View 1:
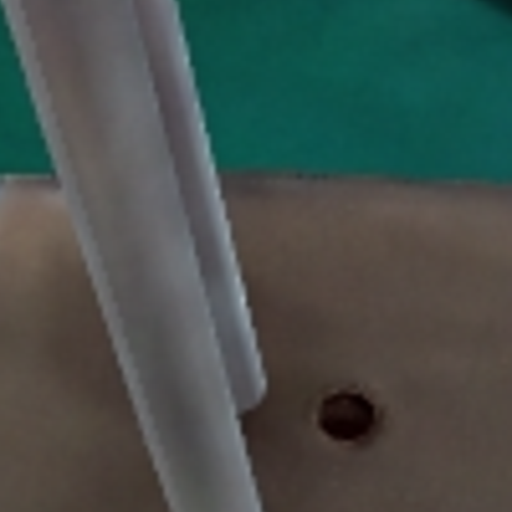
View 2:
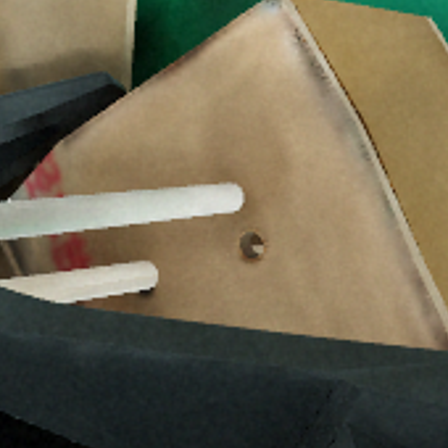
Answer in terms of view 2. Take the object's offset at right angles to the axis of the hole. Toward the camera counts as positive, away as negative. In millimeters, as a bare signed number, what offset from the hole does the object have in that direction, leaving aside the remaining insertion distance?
-1

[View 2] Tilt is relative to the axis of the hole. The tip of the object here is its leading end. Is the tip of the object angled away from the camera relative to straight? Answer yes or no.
no

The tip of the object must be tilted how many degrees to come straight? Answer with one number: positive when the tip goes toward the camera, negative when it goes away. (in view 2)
-3.1°

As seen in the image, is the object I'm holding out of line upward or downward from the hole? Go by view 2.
upward

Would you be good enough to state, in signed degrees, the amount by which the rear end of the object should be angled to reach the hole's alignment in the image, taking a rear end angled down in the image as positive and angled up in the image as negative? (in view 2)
+3.1°

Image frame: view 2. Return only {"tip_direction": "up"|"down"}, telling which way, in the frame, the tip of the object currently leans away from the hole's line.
{"tip_direction": "down"}

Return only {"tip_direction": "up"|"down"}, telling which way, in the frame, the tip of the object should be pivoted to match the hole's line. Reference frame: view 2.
{"tip_direction": "up"}
